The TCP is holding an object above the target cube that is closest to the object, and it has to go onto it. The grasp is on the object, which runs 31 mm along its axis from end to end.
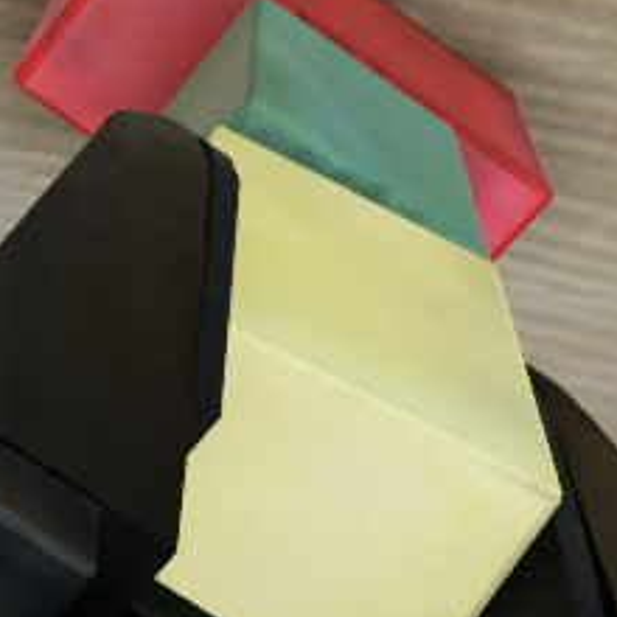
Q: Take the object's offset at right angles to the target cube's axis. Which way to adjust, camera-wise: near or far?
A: Far.

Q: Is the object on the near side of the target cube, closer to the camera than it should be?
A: Yes

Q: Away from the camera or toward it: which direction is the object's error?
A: Toward the camera.

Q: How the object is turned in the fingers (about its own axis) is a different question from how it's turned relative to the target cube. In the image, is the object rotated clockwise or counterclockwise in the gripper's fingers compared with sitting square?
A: counterclockwise

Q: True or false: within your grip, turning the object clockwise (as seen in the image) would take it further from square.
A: False

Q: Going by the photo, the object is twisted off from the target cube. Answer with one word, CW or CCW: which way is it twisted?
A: CCW

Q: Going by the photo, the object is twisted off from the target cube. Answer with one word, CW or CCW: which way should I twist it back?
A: CW
